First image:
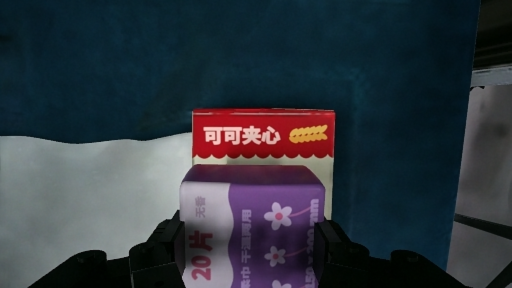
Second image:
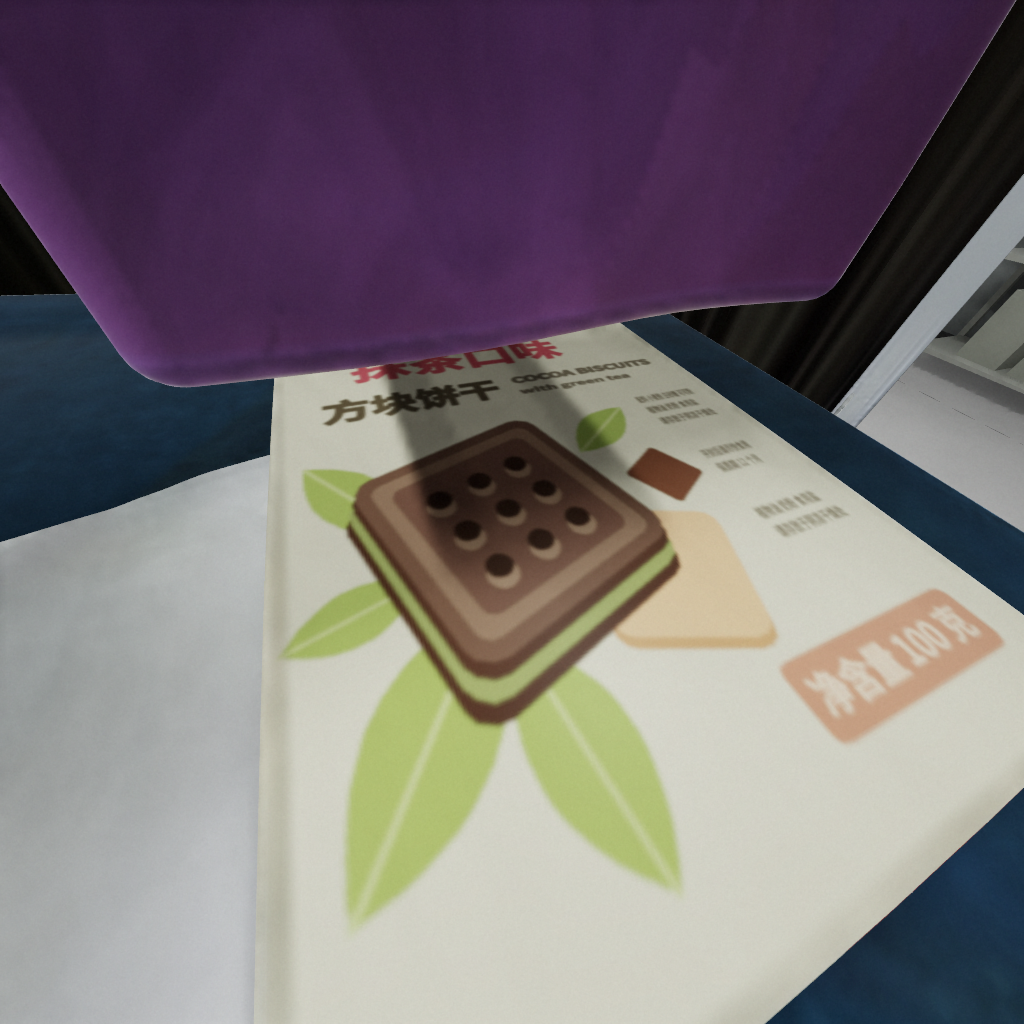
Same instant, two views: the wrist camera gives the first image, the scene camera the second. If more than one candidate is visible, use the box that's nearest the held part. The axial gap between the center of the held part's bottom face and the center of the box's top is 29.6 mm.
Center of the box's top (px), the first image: (263, 216)
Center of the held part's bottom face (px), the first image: (247, 225)
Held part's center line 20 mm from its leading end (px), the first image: (247, 240)
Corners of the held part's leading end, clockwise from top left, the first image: (189, 163), (307, 165), (302, 282), (191, 282)
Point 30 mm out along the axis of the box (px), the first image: (266, 236)
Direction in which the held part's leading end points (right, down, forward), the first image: [-0.02, -0.14, 0.99]
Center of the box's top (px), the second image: (537, 422)
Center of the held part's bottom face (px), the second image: (473, 242)
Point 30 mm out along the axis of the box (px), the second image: (562, 251)
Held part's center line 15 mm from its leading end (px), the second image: (469, 95)
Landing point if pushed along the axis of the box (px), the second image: (473, 412)
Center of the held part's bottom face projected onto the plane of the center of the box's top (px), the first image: (247, 207)
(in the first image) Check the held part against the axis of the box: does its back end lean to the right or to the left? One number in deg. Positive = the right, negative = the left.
-1
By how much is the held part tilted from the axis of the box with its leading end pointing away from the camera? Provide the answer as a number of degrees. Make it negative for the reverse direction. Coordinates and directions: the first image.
1
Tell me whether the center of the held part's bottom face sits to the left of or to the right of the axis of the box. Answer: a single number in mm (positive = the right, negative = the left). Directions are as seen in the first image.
-10.5
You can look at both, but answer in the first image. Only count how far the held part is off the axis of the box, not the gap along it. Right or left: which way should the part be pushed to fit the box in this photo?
It should be pushed to the right.
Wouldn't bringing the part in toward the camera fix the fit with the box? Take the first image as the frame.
No
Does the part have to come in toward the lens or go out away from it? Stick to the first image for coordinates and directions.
out
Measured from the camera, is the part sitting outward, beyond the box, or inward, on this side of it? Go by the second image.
Outward
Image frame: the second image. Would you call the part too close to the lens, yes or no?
No
